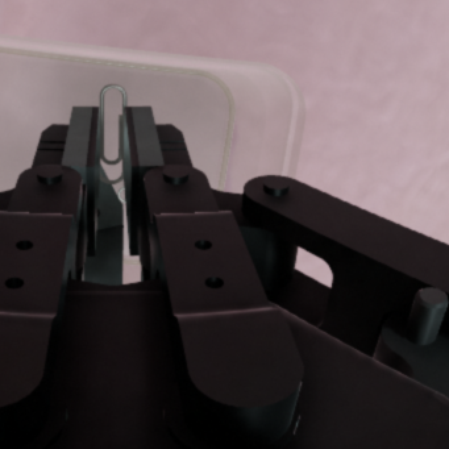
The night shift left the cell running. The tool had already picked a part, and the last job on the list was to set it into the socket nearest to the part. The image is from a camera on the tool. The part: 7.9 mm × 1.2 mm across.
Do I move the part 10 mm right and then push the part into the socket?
Not yet. That move goes the wrong way. Tilt the part's tail end 7° away from the camera, pivoting on its leading end. Twist it 5° counterclockwise, as seen from its tail end. Shift the part 10 mm left. Then push it straight in.

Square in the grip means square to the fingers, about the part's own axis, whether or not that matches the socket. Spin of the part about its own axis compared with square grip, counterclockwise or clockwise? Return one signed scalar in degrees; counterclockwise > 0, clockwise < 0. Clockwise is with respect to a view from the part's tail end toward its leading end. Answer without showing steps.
-6

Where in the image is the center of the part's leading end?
x=111, y=184

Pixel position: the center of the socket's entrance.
x=74, y=212

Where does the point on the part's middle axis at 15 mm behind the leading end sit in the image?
x=111, y=133

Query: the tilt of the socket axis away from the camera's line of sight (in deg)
67

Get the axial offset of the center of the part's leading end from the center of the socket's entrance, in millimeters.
8

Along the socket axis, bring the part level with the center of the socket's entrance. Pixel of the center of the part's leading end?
x=111, y=212

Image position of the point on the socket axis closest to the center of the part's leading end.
x=73, y=183
